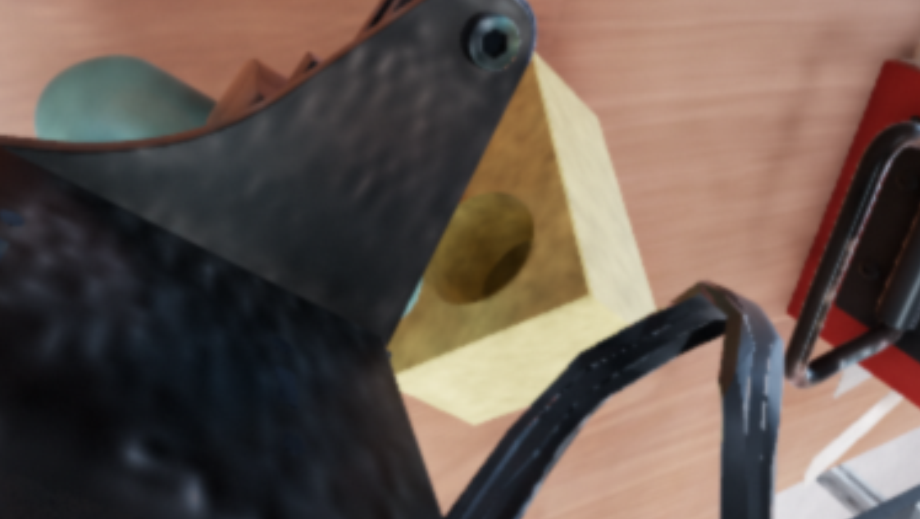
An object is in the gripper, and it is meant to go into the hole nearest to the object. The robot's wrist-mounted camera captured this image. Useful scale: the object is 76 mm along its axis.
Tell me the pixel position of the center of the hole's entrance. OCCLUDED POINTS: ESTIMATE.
x=475, y=246
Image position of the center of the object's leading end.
x=410, y=300
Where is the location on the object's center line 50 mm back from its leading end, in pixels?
x=185, y=164
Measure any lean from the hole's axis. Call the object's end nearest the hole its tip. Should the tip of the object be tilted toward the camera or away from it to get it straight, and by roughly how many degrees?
Away from the camera, 21°
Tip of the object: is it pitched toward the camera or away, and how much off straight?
Toward, 21°
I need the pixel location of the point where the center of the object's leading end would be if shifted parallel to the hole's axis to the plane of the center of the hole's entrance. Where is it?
x=438, y=316
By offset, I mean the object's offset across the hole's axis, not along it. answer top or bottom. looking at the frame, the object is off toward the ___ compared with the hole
bottom
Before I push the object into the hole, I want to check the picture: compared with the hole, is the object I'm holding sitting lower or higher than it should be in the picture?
lower
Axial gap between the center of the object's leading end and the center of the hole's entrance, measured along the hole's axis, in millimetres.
8.7 mm
